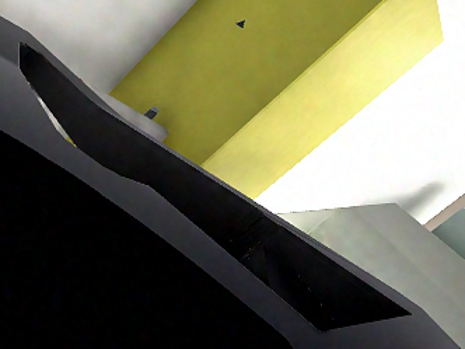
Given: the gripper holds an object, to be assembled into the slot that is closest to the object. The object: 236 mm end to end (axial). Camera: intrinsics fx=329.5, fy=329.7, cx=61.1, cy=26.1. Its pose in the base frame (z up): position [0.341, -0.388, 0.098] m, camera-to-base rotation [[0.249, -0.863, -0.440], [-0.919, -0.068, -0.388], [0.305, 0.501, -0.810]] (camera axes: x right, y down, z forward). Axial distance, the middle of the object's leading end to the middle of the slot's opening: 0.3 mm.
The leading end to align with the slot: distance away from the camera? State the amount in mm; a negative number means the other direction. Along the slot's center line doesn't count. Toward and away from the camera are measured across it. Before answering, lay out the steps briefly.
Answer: Leading end at [158, 141], slot at [144, 120]
Gap along the axis ≈ 0.3 mm
Pushed straight in, it lands at [158, 141]
Its miss has a component of 21.7 px towards the camera
Scale that way ≈ 2.35 px/mm
Offset = 21.7 / 2.35 = 9.2 mm
So: 9.2
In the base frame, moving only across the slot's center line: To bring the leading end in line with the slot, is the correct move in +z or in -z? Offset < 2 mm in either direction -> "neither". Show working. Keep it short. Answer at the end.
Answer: Move down in the image ≈ -4.6 mm, along [-0.80, 0.41, 0.43]
Move away from the camera ≈ 9.2 mm, along [-0.39, 0.20, -0.90]
z: -4.6 × 0.43 + 9.2 × -0.9 = -10.3 mm
So: -z
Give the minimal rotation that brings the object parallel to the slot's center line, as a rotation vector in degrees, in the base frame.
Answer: [4, -2, 0]
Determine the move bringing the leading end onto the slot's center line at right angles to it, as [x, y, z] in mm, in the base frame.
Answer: [0.1, -0.1, -10.3]
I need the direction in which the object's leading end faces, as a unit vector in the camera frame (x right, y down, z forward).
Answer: [0.73, 0.49, 0.49]
